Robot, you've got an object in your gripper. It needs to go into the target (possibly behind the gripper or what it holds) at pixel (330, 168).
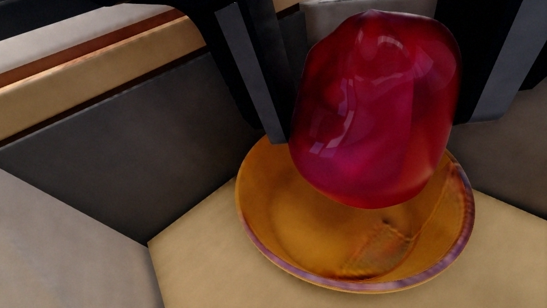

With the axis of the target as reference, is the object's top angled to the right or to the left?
Right
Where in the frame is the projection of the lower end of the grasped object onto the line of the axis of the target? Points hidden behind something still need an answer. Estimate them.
[330, 151]
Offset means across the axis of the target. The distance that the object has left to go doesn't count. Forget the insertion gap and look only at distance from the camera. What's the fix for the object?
Move it away from the camera.
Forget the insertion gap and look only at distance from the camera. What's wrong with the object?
Too close to the camera.
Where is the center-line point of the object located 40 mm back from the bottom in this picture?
[375, 21]
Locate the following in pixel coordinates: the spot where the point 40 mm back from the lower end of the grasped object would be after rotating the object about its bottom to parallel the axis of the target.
[365, 27]
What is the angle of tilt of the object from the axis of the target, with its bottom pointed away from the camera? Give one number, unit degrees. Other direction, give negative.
-4
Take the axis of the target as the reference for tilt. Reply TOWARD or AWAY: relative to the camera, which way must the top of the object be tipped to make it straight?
TOWARD
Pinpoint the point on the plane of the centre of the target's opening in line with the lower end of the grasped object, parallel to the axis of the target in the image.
[352, 173]
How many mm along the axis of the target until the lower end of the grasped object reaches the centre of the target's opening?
9.9 mm
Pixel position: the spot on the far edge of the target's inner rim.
[334, 111]
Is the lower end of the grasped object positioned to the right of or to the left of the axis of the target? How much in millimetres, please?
Right, 7.9 mm
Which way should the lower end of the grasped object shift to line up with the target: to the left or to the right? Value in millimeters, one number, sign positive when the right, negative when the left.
-7.9
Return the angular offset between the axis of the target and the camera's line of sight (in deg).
39°
